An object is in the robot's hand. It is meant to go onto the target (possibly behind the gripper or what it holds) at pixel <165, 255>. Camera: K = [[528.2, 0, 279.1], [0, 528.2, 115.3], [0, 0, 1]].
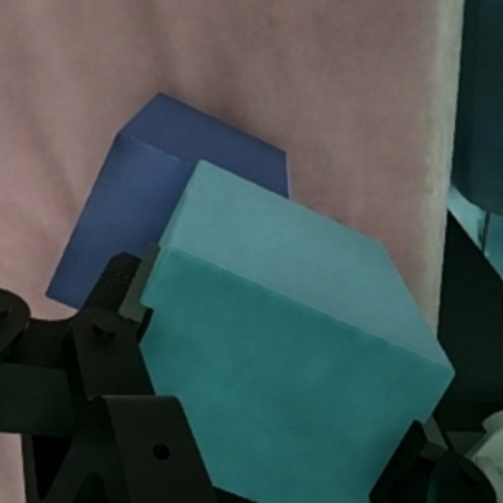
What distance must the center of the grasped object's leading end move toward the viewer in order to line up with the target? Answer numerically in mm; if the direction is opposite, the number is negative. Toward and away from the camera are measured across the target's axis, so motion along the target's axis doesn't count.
1.6
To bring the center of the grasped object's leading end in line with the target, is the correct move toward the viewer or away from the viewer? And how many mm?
Toward, 1.6 mm
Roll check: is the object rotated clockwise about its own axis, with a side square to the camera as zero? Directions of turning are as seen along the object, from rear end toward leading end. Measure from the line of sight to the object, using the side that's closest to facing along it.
Yes
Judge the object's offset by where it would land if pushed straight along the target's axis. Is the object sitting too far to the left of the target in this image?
No
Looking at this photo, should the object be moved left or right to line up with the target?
It should be moved left.
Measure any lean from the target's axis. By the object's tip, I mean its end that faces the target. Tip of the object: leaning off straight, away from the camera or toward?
Away
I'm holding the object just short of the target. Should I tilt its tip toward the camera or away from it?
Toward the camera.
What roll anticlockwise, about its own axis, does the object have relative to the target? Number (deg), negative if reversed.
0
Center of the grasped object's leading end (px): (248, 286)
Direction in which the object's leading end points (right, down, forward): [-0.05, -0.18, 0.98]
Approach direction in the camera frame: [-0.01, -0.25, 0.97]
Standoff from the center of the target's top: 6.3 mm
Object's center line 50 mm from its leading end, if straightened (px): (240, 393)
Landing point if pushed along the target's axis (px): (249, 276)
